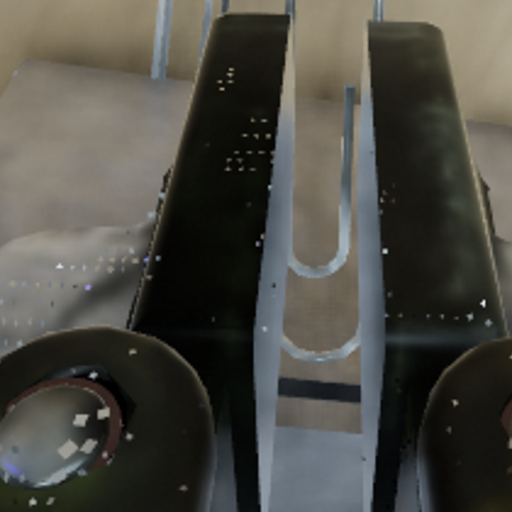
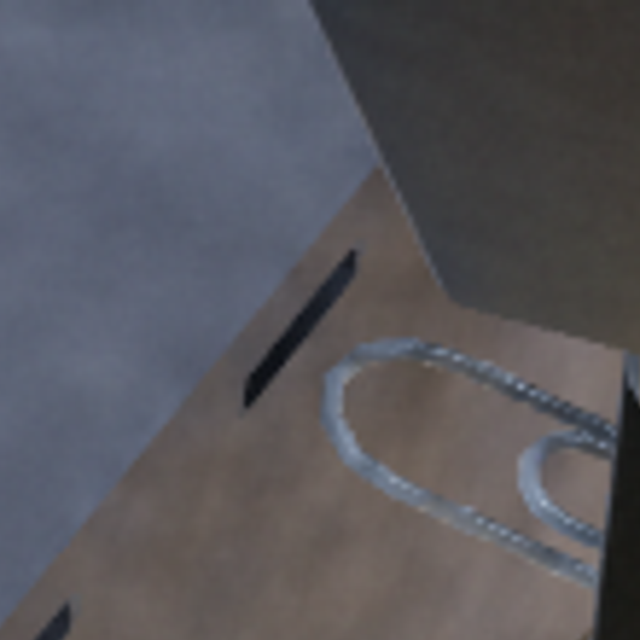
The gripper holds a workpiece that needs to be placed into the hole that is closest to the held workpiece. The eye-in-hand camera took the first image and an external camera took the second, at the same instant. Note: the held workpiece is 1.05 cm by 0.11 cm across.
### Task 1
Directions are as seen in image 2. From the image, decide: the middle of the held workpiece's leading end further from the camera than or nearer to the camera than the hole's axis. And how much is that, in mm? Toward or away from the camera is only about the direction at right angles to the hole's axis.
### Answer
1.4 mm further

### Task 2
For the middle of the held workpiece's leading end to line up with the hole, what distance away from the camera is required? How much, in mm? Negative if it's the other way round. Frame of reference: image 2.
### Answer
-1.4

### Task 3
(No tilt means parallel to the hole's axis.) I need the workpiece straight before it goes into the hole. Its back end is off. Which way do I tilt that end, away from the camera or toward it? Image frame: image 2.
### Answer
Toward the camera.

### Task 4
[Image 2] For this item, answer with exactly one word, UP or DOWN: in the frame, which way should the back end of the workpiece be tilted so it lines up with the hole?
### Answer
UP

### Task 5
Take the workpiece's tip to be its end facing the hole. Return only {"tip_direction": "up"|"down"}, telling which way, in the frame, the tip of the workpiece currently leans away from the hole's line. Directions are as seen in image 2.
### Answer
{"tip_direction": "up"}
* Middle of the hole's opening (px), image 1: [313, 389]
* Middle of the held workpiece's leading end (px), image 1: [318, 362]
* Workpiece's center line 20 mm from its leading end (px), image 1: [323, 190]
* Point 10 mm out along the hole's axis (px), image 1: [330, 324]
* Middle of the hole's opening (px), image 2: [301, 327]
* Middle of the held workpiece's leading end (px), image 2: [324, 375]
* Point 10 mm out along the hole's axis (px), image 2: [486, 397]
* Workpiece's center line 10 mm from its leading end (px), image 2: [512, 463]
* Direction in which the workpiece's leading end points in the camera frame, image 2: [-0.91, -0.42, -0.03]
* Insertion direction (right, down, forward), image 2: [-0.89, -0.37, 0.25]
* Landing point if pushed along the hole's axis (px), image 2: [297, 364]
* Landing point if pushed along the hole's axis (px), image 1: [316, 371]

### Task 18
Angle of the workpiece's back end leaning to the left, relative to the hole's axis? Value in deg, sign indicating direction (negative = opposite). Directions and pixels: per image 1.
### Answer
11

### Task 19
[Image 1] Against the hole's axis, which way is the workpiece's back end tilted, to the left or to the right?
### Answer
Left
